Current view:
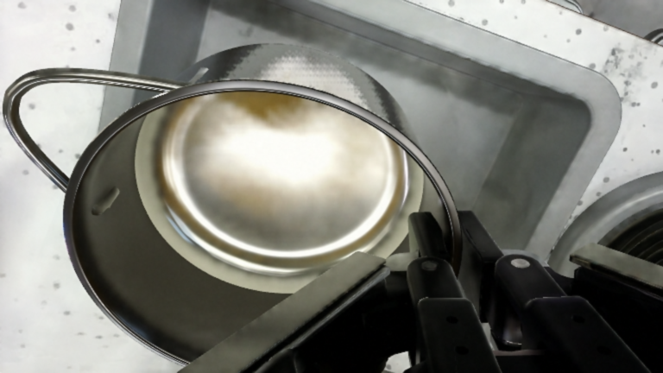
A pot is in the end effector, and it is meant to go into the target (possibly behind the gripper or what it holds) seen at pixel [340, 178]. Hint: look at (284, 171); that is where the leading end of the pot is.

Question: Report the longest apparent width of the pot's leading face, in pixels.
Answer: 239 px

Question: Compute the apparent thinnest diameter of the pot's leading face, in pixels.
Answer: 201 px

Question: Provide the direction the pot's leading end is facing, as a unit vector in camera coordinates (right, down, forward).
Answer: [0.02, -0.55, 0.84]

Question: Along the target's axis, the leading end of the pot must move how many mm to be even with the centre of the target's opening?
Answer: 39.7 mm

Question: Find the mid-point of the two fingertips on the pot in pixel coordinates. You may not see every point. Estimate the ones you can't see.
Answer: (441, 233)

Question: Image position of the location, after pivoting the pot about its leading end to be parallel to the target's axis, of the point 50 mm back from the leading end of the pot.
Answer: (270, 219)

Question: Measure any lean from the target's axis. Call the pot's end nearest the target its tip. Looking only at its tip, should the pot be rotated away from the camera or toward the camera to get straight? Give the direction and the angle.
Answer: Away from the camera, 13°

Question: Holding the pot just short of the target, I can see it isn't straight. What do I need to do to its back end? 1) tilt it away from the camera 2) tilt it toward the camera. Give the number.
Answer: 2

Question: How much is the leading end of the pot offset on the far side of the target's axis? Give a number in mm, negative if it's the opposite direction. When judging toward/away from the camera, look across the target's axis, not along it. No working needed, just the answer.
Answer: -14.5

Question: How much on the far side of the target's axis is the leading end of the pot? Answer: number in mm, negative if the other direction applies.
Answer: -14.5

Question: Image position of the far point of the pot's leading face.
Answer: (279, 259)

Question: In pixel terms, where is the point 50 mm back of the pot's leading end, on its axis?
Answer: (270, 246)

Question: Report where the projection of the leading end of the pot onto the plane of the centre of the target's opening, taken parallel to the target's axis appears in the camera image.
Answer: (291, 147)

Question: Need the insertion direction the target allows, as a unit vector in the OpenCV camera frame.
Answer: [0.00, -0.35, 0.94]

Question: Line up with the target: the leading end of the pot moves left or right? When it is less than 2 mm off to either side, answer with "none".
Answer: Right
